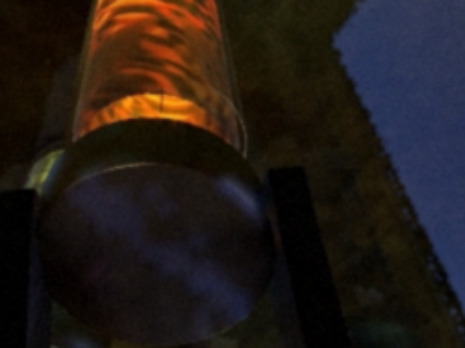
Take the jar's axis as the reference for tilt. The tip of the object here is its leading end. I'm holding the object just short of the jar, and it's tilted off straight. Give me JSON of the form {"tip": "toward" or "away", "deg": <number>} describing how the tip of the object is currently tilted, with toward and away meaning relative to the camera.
{"tip": "away", "deg": 5.3}
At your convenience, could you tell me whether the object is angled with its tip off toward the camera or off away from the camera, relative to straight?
Away
